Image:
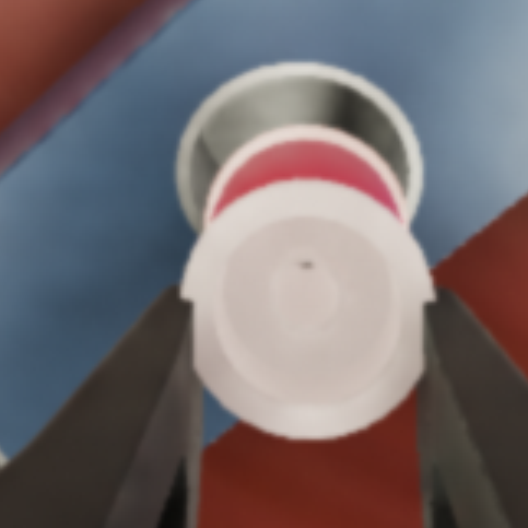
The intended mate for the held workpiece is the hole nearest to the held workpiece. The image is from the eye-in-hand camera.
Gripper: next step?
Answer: Swing the held workpiece's back end 17° to the far side, pivoting on its leading end. Shift the held workpiece 3.0 mm to the near side. Then slide it straight in.
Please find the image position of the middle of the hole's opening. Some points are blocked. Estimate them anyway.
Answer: (298, 176)
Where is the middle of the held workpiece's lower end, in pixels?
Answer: (306, 225)
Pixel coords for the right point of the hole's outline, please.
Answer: (409, 174)
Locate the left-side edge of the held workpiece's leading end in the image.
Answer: (204, 226)
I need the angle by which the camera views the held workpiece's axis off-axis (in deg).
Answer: 15°
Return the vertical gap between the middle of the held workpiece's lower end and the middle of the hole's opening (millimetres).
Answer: 5.6 mm
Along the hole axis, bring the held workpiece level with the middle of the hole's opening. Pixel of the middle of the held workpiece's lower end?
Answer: (305, 199)
